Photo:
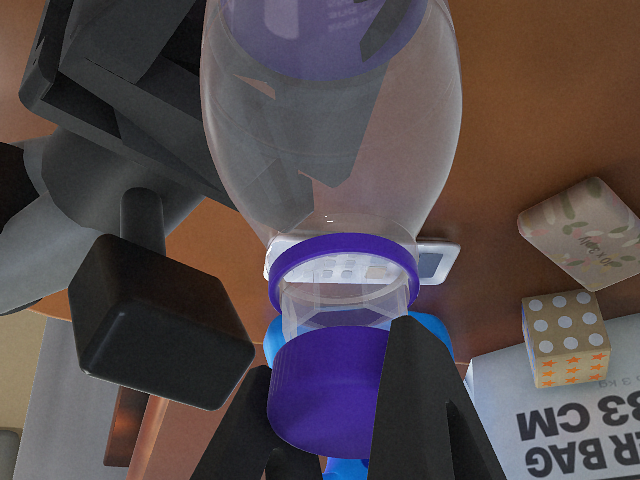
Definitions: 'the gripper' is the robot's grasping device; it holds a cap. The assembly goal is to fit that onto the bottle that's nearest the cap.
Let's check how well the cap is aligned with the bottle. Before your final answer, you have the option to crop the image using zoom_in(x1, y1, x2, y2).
zoom_in(230, 220, 490, 480)
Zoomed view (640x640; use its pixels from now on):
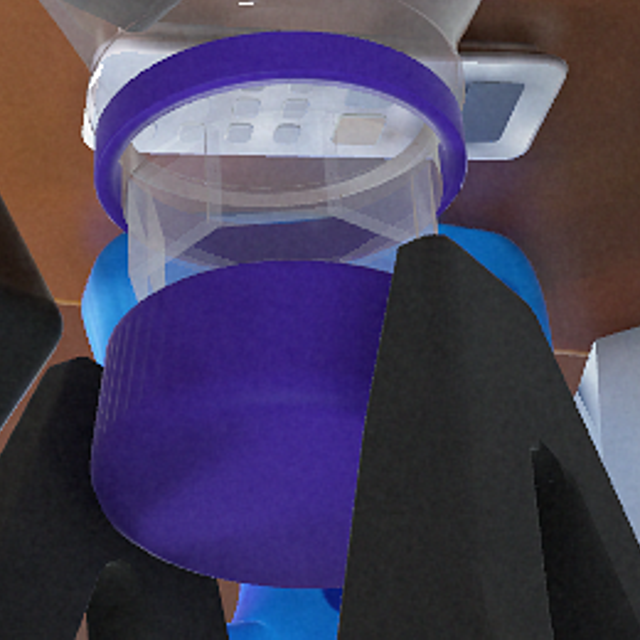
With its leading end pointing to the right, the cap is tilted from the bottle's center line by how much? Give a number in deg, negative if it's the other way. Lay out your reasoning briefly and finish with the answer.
Leading end at [300, 368]
10 mm back along its center line: [298, 490]
If it were straight, that would be at [309, 495]
The difference has a component of 10.8 px to the left
At about 13.91 px/mm, that's 10.8 / 13.91 = 0.8 mm
Its rear end leans asin(0.8 / 10) = 5° that way, so its leading end points to the right
So: 5
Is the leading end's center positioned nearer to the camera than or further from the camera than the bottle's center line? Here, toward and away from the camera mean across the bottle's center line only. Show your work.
Leading end at [300, 368], bottle at [289, 291]
Gap along the axis ≈ 4.2 mm
Pushed straight on, it lands at [297, 318]
Its miss has a component of 27.8 px further from the camera
Scale that way ≈ 6.24 px/mm
Offset = 27.8 / 6.24 = 4.5 mm
So: Further
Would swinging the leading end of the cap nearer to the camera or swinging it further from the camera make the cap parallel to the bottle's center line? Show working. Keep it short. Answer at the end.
If it were straight, the cap would be seen about 64° from end-on
It's seen about 59° from end-on
Its rear end leans 64 - 59 = 5° nearer to the camera, so its leading end points further from the camera
So: Nearer
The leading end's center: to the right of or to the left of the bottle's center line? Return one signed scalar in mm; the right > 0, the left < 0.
0.4
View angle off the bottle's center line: 62 deg
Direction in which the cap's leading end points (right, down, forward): [0.04, -0.75, 0.66]
